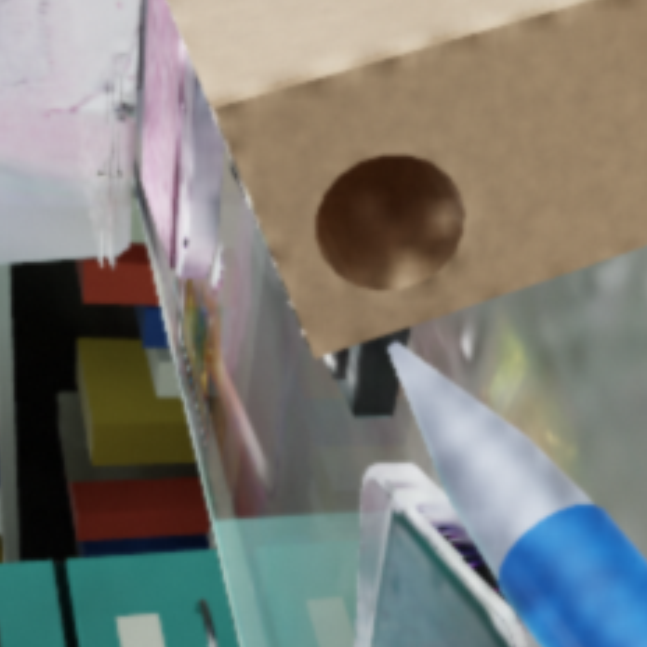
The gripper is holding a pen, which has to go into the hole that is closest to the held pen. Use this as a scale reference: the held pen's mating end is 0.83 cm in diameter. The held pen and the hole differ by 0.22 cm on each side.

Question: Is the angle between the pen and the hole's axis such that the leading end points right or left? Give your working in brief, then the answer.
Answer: Leading end at [394, 347]
20 mm back along its center line: [539, 533]
If it were straight, that would be at [484, 532]
The difference has a component of 48.5 px right
At about 16.07 px/mm, that's 48.5 / 16.07 = 3.0 mm
Its back end leans asin(3.0 / 20) = 9° that way, so its leading end points left
=> left
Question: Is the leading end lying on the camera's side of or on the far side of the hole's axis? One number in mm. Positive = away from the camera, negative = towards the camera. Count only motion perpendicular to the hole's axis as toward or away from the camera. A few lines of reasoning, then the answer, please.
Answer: Leading end at [394, 347], hole at [392, 225]
Gap along the axis ≈ 21.5 mm
Pushed straight in, it lands at [322, 199]
Its miss has a component of 52.9 px towards the camera
Scale that way ≈ 10.84 px/mm
Offset = 52.9 / 10.84 = 4.9 mm
=> -4.9
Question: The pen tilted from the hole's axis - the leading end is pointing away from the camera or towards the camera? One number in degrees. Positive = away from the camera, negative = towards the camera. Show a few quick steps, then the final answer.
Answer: If it were straight, the pen would be seen about 38° from end-on
It's seen about 46° from end-on
Its back end leans 46 - 38 = 8° away from the camera, so its leading end points towards the camera
=> -8
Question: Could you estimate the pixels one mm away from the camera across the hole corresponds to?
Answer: 10.4
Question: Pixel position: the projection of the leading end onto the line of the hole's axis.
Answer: [470, 370]
